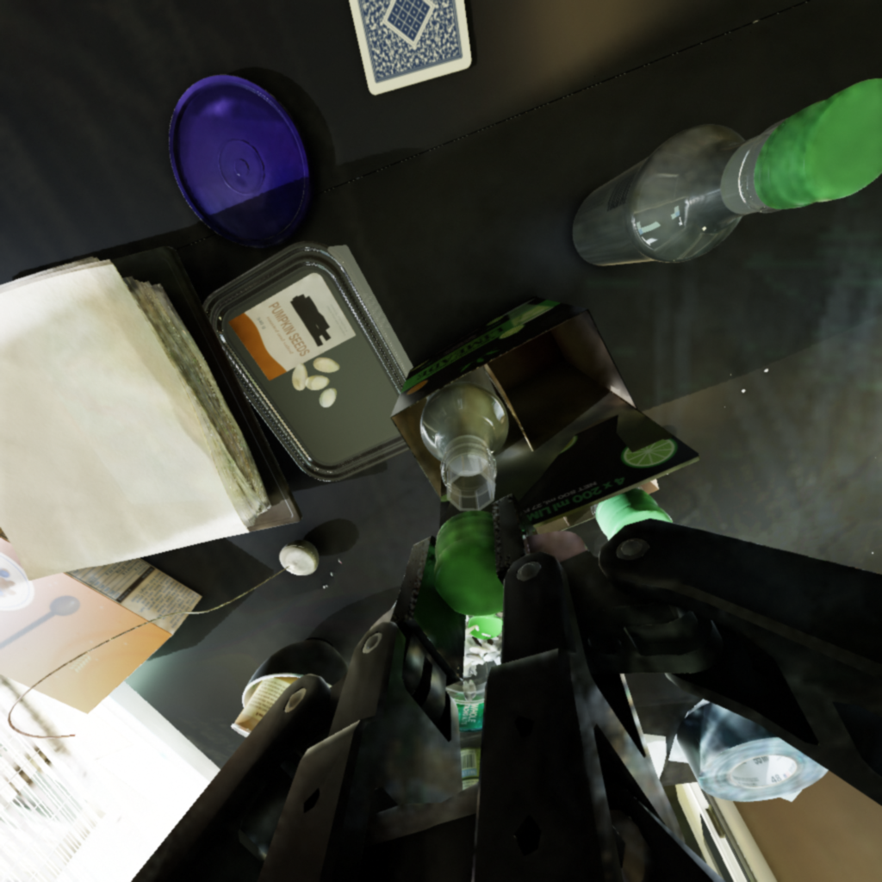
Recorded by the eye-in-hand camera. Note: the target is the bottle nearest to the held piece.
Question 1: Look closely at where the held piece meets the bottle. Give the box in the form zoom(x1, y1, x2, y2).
zoom(380, 460, 560, 640)
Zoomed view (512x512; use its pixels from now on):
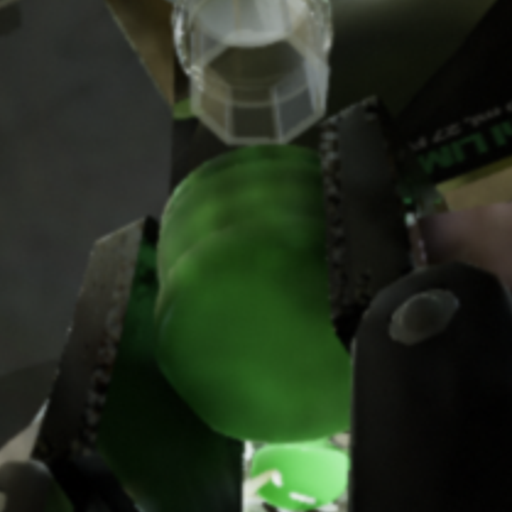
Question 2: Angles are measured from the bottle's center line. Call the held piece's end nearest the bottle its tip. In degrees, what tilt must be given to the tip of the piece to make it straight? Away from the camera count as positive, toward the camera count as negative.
-2.1°
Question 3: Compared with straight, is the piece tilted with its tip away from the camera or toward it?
It's tilted with its tip away from the camera.
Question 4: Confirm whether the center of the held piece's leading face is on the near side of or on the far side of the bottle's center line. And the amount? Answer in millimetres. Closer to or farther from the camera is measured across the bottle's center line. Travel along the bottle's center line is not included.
Near side, 0.1 mm
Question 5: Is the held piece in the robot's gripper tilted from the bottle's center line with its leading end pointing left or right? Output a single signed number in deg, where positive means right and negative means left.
-0.4
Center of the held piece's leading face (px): (271, 236)
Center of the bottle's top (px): (259, 90)
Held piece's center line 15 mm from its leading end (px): (282, 335)
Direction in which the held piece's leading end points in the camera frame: [0.02, -0.38, 0.92]
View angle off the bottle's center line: 33.0 deg
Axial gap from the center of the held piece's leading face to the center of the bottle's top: 30.2 mm
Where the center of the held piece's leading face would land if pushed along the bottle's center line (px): (256, 89)
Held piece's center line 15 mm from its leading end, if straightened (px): (281, 339)
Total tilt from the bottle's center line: 2.1 deg
